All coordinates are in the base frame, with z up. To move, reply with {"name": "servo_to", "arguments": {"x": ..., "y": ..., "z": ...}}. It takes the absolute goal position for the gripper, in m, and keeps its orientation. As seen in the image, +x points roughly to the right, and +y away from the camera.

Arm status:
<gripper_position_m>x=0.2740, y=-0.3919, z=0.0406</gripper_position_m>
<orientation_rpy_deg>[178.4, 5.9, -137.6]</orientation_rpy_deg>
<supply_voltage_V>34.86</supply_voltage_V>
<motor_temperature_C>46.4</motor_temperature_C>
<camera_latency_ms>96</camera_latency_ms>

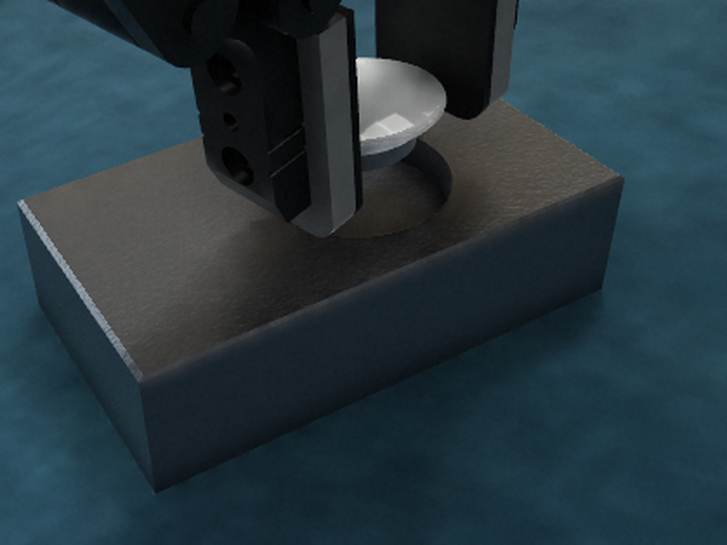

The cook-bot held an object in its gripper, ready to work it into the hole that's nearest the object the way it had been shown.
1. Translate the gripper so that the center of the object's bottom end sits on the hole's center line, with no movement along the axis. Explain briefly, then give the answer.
Now at x=0.2740, y=-0.3919, z=0.0406
Move by x=-0.0001, y=0.0026, z=0.0000
x: 0.2740 - 0.0001 = 0.2739
y: -0.3919 + 0.0026 = -0.3893
z: 0.0406 + 0.0000 = 0.0406
Answer: {"name": "servo_to", "arguments": {"x": 0.2739, "y": -0.3893, "z": 0.0406}}
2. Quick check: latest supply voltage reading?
34.86 V
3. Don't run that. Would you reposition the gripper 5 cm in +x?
{"name": "servo_to", "arguments": {"x": 0.3240, "y": -0.3919, "z": 0.0406}}
